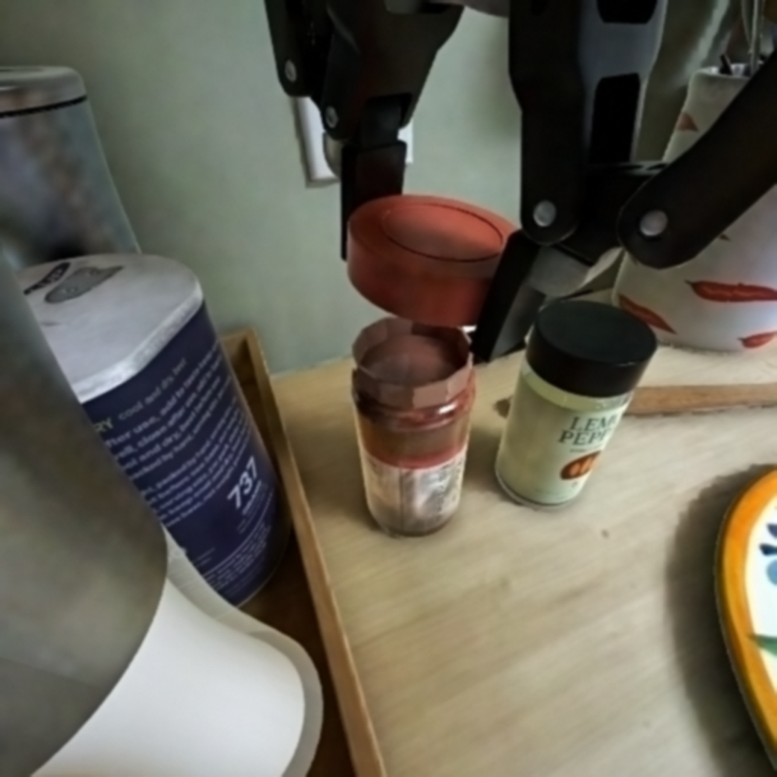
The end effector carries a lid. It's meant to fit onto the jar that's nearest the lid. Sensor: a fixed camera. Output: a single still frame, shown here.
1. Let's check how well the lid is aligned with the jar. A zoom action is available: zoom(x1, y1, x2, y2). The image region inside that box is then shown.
zoom(320, 220, 660, 560)
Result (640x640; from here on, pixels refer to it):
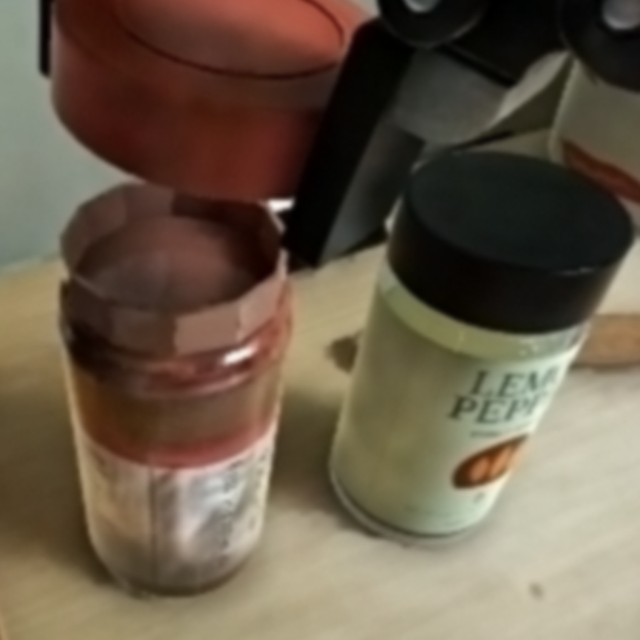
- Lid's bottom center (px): (211, 103)
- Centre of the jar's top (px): (173, 237)
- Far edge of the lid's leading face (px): (212, 32)
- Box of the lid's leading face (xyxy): [49, 29, 371, 202]
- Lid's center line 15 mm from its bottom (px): (231, 16)
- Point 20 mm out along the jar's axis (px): (174, 154)
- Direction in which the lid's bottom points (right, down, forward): [-0.12, 0.69, 0.71]
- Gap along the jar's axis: 3.53 cm
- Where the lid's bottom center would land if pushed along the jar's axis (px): (203, 264)
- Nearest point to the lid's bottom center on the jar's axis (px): (175, 79)
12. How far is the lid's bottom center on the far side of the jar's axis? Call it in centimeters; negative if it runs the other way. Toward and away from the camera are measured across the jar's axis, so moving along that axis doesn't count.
-0.90
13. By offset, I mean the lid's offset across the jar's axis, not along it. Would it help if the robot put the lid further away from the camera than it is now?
Yes
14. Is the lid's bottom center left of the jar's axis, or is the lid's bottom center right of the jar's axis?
Right
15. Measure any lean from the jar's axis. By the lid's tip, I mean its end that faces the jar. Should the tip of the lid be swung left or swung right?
It should be swung right.
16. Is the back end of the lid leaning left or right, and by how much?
Right, 9.0°
